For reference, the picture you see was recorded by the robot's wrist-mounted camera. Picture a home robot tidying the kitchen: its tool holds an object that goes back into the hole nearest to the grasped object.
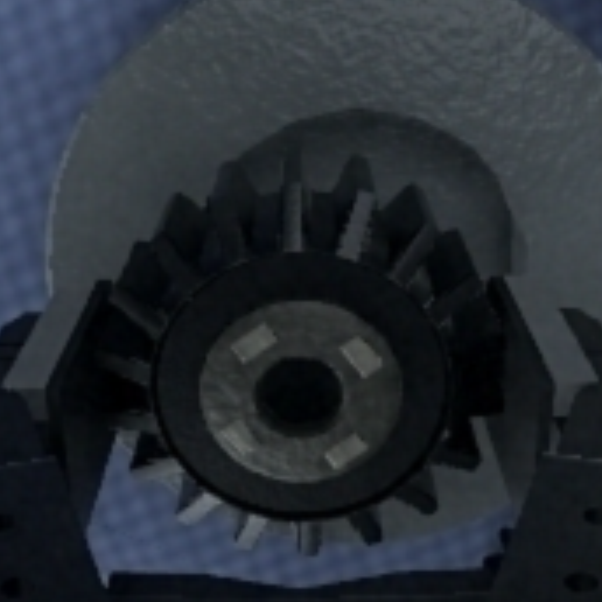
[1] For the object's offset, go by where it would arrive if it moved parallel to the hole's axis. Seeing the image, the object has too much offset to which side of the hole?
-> The left
